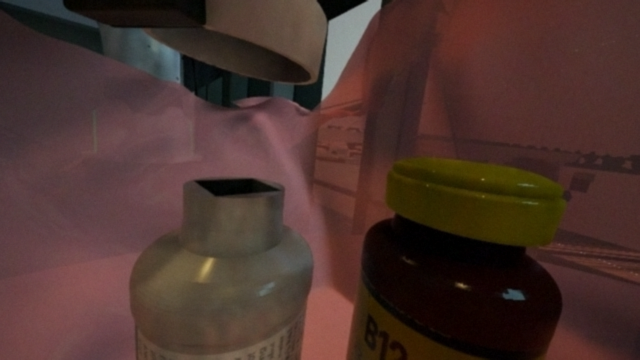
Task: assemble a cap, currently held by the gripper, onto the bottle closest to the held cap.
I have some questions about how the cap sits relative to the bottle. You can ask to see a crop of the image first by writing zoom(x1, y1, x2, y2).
zoom(30, 0, 380, 350)
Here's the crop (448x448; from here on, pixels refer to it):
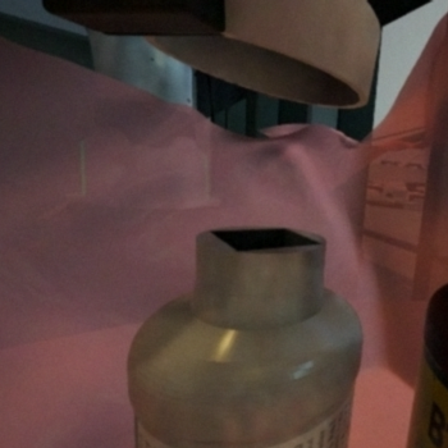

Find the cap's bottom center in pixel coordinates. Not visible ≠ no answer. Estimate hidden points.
[269, 78]

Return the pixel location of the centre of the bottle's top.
[266, 237]

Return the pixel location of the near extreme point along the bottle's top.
[265, 254]

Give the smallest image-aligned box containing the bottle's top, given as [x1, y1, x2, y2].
[196, 225, 326, 253]

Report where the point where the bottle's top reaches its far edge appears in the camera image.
[266, 226]

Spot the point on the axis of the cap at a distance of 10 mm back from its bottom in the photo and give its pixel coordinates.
[276, 20]

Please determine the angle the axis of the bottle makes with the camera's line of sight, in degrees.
77

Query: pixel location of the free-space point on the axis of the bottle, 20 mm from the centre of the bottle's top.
[270, 157]

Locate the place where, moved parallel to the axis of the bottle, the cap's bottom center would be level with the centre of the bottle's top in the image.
[261, 249]

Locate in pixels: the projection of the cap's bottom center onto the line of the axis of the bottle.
[273, 94]

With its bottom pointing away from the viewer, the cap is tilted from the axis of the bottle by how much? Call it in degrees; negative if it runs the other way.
+4

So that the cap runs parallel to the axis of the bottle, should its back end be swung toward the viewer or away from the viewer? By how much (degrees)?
4 degrees away

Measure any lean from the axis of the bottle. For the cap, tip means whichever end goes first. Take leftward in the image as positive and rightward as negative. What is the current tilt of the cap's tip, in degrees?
4°

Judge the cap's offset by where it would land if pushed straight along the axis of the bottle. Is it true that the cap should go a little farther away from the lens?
Yes

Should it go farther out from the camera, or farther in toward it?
Farther out from the camera, 12.2 mm.
